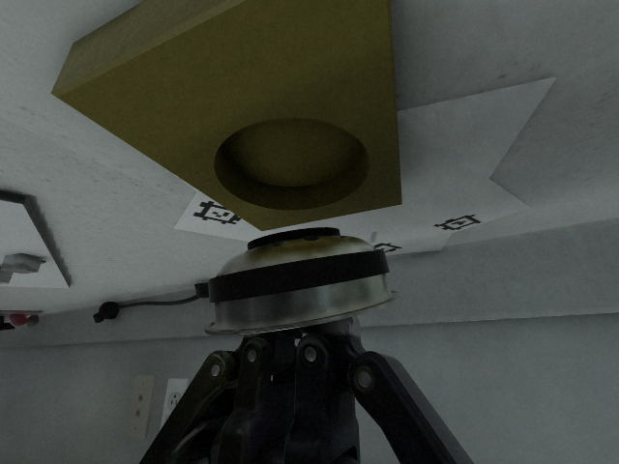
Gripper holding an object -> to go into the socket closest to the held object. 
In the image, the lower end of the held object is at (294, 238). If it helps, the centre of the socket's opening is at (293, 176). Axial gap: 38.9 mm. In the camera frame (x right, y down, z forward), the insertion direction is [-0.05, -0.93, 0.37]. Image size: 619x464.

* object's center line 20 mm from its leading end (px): (301, 282)
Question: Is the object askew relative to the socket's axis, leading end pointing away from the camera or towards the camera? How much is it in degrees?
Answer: 11° towards
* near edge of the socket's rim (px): (292, 117)
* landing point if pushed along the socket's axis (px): (292, 167)
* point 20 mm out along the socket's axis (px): (294, 209)
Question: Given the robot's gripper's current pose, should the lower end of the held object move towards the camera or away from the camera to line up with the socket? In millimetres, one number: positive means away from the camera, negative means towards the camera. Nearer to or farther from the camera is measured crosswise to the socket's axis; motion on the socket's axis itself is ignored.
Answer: 7.9
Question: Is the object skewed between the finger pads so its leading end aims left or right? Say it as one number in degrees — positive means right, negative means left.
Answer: -2
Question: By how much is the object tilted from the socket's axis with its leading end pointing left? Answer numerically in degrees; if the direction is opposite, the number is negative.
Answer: 7
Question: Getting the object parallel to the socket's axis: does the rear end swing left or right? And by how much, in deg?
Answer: 7° left
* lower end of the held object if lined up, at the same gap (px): (295, 244)
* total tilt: 13°
